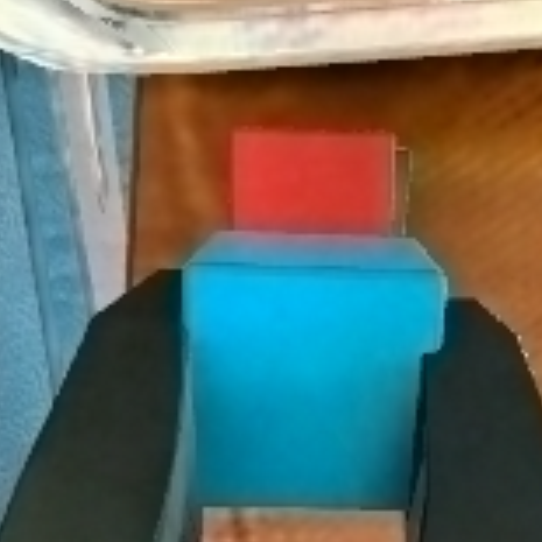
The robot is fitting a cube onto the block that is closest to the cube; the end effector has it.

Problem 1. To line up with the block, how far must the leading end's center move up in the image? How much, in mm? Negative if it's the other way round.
0
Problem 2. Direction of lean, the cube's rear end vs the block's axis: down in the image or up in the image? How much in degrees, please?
Down, 3.2 degrees
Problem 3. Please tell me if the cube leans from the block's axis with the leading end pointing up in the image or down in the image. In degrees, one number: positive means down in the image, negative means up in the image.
-3.2
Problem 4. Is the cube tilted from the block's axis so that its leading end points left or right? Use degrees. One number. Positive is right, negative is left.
0.3
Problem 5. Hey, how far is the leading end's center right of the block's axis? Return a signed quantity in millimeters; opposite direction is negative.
0
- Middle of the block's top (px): (310, 299)
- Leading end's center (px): (312, 334)
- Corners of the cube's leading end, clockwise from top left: (211, 230), (419, 237), (406, 431), (211, 426)
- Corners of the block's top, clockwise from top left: (226, 127), (396, 131), (386, 455), (230, 454)
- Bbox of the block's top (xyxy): [226, 127, 396, 455]
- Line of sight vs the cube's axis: 13.9 degrees
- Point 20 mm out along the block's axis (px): (309, 317)
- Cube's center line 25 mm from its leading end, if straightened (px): (312, 374)
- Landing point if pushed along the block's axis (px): (312, 300)
